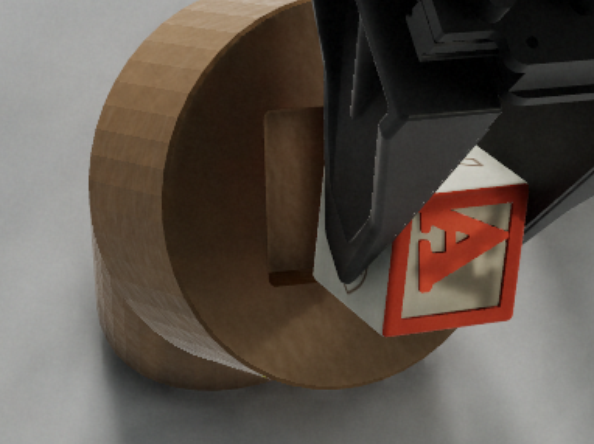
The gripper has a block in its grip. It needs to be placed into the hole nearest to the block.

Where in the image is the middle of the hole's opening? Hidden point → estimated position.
[344, 192]
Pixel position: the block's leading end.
[383, 202]
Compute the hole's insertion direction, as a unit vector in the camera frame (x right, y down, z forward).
[-0.54, -0.11, 0.83]
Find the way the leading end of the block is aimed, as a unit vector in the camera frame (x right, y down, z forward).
[-0.52, -0.39, 0.76]
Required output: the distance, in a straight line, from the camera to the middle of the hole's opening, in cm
70.1 cm
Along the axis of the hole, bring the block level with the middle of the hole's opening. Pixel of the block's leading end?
[345, 194]
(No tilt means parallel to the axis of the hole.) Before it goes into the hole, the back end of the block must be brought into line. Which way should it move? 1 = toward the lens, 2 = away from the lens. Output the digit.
1
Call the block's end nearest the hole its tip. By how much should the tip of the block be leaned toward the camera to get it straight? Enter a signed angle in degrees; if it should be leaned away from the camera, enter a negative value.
-4°
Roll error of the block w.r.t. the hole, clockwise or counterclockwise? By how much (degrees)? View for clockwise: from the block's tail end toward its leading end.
counterclockwise, 1°
